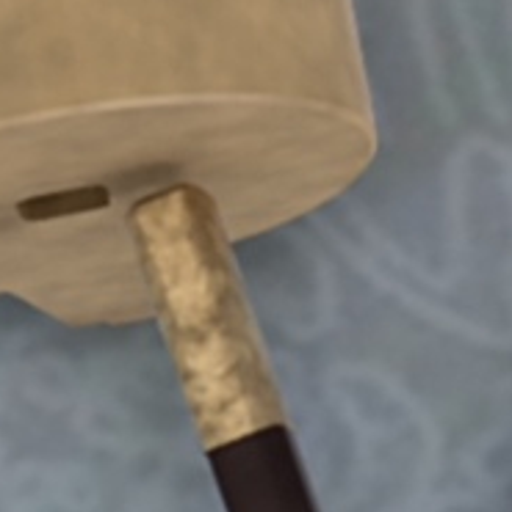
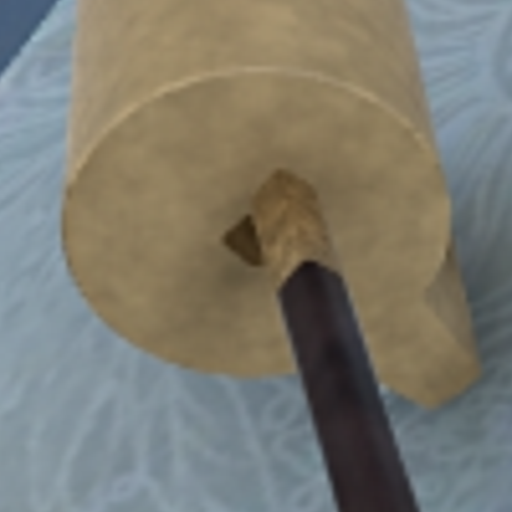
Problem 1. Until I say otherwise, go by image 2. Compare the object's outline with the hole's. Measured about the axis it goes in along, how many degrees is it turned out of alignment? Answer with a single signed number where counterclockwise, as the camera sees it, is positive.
+8.4 degrees
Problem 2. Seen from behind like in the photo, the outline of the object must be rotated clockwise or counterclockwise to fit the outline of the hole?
clockwise
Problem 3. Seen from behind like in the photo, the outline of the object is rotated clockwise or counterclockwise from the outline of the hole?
counterclockwise
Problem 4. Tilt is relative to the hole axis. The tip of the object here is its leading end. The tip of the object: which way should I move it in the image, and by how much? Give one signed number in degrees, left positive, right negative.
-6.1°
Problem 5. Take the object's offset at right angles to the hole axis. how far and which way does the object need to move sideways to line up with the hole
3.7 mm left
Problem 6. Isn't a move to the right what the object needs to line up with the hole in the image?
No
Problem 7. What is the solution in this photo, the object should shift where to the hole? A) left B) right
A
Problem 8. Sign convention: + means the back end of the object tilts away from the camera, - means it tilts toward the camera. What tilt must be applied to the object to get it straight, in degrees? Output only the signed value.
+5.8
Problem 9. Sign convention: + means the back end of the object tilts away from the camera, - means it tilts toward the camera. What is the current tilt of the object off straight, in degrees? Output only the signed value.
-5.8
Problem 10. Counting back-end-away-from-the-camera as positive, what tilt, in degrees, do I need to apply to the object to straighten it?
5.8 degrees
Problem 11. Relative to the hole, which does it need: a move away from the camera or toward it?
away
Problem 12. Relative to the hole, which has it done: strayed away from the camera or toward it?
toward
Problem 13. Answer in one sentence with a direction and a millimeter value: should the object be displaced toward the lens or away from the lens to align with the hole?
It should be displaced 8.9 mm away from the lens.
